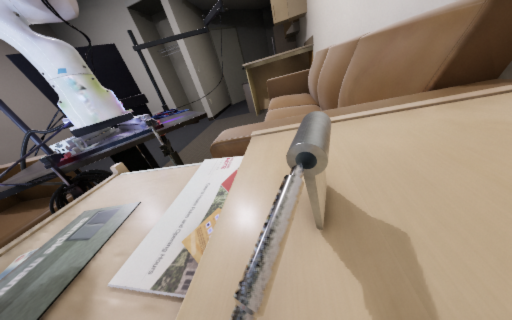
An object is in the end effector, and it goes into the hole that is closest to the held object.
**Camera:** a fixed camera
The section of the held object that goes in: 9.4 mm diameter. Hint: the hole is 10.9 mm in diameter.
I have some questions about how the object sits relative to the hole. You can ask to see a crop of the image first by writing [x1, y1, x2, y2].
[250, 130, 350, 230]
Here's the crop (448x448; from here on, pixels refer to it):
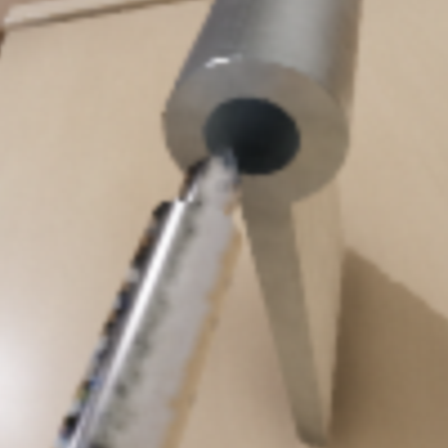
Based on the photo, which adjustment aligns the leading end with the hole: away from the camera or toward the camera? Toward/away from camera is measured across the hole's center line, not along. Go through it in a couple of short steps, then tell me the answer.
Leading end at (226, 149), hole at (250, 137)
Gap along the axis ≈ 4.9 mm
Pushed straight in, it lands at (233, 125)
Its miss has a component of 7.6 px toward the camera
Scale that way ≈ 7.05 px/mm
Offset = 7.6 / 7.05 = 1.1 mm
Final answer: Away
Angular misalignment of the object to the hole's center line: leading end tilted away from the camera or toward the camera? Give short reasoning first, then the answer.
If it were straight, the object would be seen about 37° from end-on
It's seen about 47° from end-on
Its back end leans 47 - 37 = 10° away from the camera, so its leading end points toward the camera
Final answer: Toward
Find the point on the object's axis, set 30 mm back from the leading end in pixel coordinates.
(136, 392)
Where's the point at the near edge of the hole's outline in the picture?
(262, 99)
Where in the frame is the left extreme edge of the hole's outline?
(203, 125)
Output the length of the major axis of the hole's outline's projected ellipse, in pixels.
98 px
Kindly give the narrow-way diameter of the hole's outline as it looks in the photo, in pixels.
76 px
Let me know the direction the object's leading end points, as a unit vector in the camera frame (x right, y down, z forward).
[0.43, -0.68, 0.60]
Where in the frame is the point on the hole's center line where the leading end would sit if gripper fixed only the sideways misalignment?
(243, 162)
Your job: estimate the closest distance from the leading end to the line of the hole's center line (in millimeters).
2.4 mm
